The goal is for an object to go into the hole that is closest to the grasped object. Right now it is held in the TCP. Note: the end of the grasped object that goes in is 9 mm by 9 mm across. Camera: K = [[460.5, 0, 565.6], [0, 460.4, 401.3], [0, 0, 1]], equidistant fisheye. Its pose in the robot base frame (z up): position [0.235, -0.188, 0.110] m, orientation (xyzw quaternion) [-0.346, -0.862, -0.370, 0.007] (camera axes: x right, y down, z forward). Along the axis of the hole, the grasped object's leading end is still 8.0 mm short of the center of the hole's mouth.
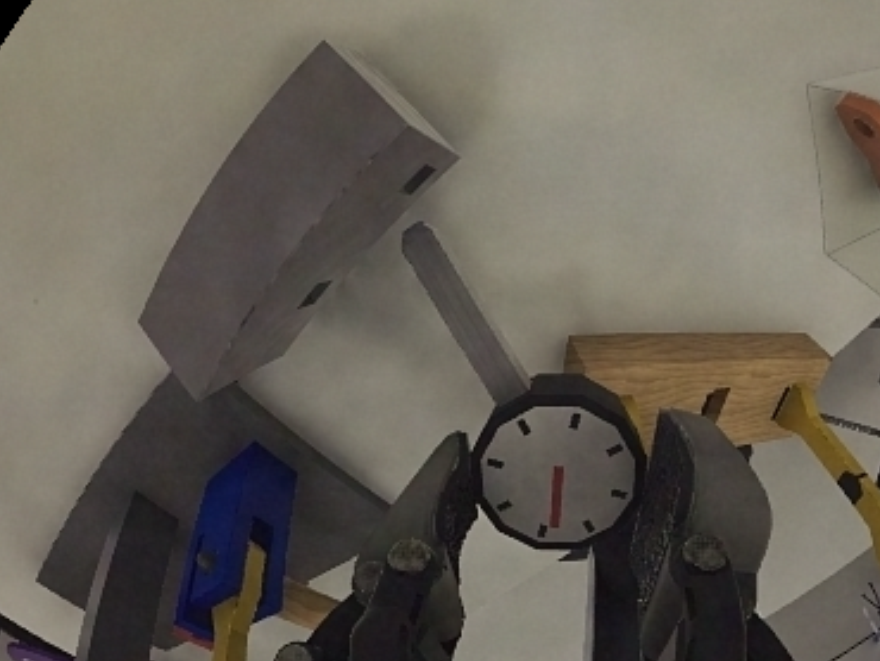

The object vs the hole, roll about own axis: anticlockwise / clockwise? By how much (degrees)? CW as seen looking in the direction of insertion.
Can't tell exactly from this view: probably between 29 degrees clockwise and 2 degrees anticlockwise. A closer look or another angle would help.

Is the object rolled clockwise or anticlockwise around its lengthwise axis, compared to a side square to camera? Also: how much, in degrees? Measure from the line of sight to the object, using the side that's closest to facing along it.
Hard to tell from this view: probably between 8 degrees anticlockwise and 39 degrees anticlockwise. I'd look again from closer, or from another side.

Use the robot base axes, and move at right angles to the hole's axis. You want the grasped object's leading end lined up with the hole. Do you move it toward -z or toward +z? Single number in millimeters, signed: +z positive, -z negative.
0.2

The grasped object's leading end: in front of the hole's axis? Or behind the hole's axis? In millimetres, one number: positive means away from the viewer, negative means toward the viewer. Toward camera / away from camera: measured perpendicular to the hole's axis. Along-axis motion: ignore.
2.0

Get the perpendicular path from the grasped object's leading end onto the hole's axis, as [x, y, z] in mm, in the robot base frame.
[-8.8, -0.1, 0.2]

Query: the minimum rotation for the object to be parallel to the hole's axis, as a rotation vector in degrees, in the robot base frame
[-3, -5, 9]

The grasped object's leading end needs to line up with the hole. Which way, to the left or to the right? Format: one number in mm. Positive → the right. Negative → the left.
8.5

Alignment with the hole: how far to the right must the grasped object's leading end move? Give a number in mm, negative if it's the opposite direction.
8.5

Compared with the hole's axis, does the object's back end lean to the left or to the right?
Left

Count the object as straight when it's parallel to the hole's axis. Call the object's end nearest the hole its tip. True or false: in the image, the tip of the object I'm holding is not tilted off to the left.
True
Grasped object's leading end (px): [413, 227]
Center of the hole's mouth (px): [417, 180]
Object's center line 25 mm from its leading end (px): [463, 310]
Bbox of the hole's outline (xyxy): [397, 164, 437, 195]
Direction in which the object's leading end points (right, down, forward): [-0.50, -0.83, -0.25]
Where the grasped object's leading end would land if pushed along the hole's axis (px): [393, 205]
